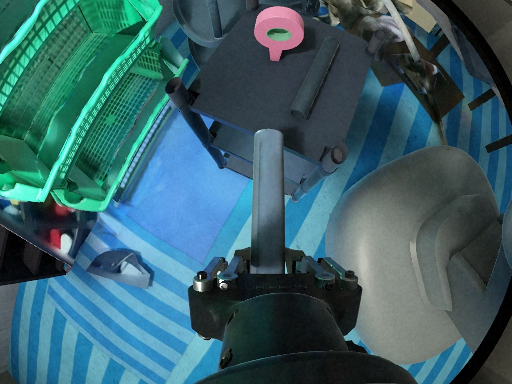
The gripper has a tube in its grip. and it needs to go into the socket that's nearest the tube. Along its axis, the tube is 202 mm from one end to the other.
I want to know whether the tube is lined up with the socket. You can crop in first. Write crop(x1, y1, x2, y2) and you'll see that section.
crop(90, 0, 380, 290)
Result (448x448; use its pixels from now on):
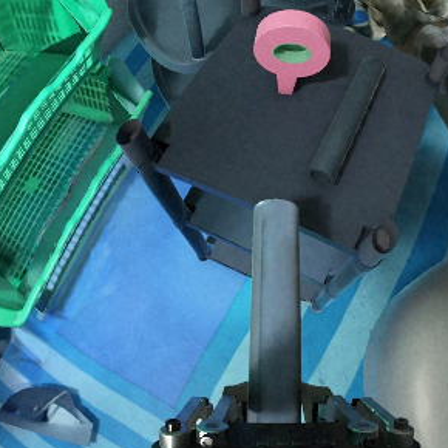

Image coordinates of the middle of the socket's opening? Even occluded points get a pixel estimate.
(291, 53)

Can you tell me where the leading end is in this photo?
(276, 208)

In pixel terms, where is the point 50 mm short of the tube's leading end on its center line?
(276, 266)

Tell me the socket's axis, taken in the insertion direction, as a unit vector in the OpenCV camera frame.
[0.11, -0.98, 0.15]

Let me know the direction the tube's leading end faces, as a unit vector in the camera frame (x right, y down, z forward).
[0.03, -0.91, 0.41]

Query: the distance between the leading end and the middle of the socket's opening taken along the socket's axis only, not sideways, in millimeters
169 mm

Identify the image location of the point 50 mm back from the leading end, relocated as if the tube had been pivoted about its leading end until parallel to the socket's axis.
(269, 272)

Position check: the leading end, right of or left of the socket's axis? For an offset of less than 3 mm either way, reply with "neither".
neither

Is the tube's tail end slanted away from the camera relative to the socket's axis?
No

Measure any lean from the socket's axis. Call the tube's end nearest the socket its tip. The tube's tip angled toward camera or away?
away

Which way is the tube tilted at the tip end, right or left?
Left

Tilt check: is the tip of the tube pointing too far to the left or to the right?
left
